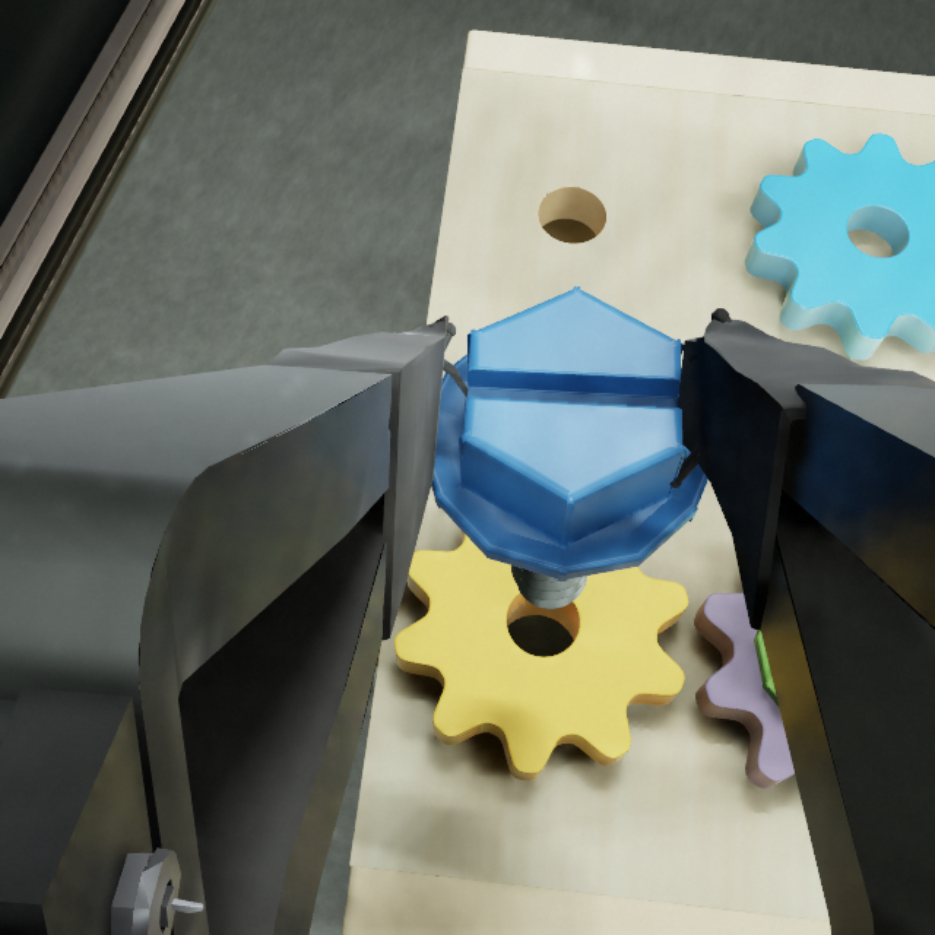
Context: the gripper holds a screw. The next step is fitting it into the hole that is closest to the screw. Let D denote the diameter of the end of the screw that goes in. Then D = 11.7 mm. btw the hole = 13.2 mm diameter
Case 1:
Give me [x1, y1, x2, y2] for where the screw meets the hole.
[360, 440, 730, 810]
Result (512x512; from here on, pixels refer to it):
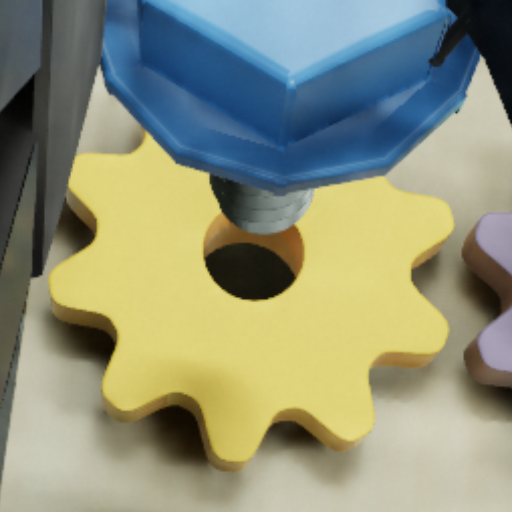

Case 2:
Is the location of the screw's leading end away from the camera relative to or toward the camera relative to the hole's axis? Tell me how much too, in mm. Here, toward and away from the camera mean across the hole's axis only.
toward, 3 mm

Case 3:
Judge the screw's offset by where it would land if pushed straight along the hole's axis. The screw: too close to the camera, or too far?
Too close

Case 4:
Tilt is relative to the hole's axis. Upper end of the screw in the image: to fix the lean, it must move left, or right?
right

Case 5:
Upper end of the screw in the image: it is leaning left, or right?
left

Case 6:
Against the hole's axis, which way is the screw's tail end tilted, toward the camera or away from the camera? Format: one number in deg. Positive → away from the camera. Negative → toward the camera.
1
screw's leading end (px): [264, 190]
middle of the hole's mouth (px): [253, 250]
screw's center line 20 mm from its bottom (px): [274, 121]
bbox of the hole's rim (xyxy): [202, 201, 303, 300]
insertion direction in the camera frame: [-0.02, 0.40, 0.92]
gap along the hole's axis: 34 mm
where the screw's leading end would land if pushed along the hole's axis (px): [240, 272]
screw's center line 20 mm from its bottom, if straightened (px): [282, 127]
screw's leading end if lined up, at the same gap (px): [279, 165]
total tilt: 3°
